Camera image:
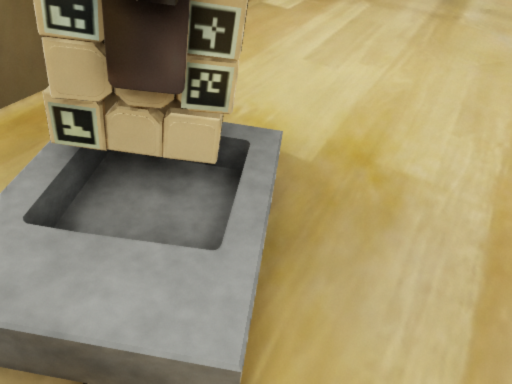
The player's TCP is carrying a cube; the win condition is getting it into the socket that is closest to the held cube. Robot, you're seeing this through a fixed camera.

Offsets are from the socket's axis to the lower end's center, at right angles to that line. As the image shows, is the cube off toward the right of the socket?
Yes
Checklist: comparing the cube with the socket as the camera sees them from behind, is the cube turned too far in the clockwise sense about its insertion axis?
No
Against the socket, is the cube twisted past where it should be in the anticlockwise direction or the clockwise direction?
anticlockwise
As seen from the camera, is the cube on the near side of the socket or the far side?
far
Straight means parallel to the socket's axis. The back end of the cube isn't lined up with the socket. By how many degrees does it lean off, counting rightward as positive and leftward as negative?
+4.1°
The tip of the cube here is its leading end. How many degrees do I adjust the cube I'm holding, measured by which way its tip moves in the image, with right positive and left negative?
4.1°
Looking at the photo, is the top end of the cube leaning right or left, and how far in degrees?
Right, 4.1°
